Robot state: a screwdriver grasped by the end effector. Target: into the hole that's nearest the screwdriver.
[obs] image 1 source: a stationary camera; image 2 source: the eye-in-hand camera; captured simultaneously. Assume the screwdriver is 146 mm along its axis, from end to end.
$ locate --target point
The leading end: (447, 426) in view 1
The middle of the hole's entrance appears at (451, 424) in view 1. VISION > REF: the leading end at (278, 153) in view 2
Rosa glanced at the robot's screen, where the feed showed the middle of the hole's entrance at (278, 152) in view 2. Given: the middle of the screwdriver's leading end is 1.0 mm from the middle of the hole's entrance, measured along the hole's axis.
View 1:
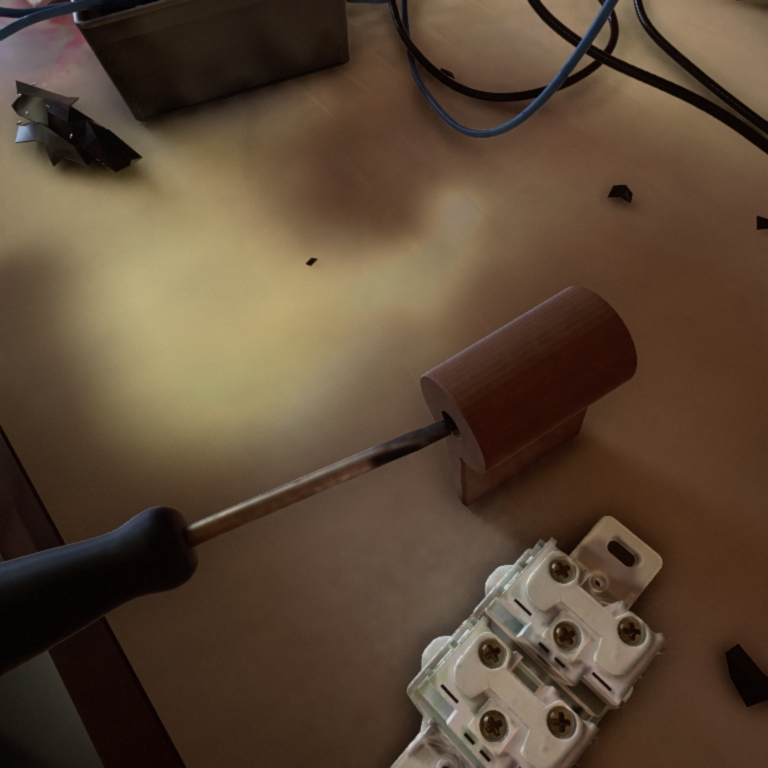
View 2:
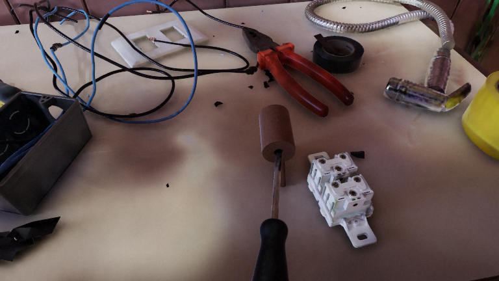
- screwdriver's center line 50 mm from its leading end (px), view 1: (244, 513)
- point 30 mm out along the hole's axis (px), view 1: (341, 493)
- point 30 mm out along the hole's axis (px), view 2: (282, 183)
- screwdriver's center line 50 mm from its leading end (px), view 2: (275, 206)
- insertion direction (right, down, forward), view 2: [-0.03, -0.72, 0.69]
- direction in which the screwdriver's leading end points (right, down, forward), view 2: [0.11, -0.69, 0.71]
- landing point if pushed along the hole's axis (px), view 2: (278, 152)
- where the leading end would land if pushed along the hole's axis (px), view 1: (451, 424)

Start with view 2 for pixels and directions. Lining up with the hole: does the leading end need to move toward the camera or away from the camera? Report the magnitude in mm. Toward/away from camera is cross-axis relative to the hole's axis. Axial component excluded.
away, 0.4 mm

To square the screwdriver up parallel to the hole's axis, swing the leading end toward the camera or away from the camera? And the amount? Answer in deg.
toward, 3.4 deg

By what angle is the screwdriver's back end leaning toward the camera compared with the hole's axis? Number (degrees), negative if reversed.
3.4

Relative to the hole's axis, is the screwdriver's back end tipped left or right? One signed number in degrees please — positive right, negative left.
-8.0

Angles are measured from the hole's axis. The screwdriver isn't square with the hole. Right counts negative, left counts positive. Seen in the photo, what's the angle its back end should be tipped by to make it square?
-8.0°

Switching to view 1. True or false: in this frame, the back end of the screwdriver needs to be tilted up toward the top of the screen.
False

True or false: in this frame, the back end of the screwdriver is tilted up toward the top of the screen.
True
